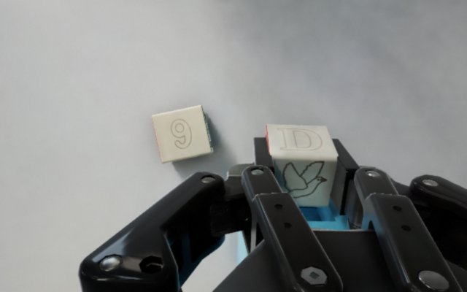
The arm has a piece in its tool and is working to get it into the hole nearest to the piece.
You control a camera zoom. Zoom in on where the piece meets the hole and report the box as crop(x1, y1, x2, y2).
crop(210, 50, 370, 210)
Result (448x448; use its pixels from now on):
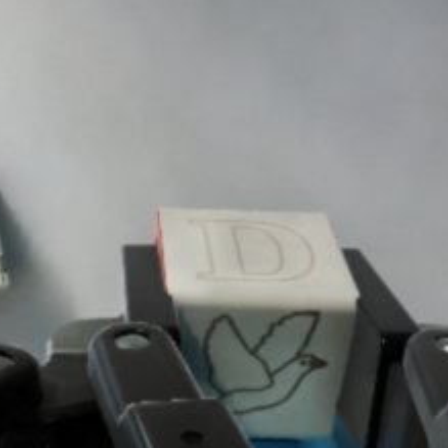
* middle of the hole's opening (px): (244, 427)
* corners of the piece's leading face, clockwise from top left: (145, 335), (301, 341), (331, 444), (152, 438)
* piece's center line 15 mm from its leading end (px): (241, 320)
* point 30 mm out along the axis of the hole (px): (263, 283)
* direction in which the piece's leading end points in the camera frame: [-0.02, 0.84, 0.54]
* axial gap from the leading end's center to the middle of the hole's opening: 8.5 mm
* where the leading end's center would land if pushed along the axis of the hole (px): (227, 424)

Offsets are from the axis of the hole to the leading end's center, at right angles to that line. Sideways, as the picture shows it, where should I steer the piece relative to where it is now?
Further right

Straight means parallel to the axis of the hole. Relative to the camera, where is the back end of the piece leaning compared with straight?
Toward the camera

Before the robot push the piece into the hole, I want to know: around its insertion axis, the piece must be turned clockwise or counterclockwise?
Counterclockwise

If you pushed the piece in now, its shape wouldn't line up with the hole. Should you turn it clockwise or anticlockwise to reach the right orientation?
Turn it anticlockwise.
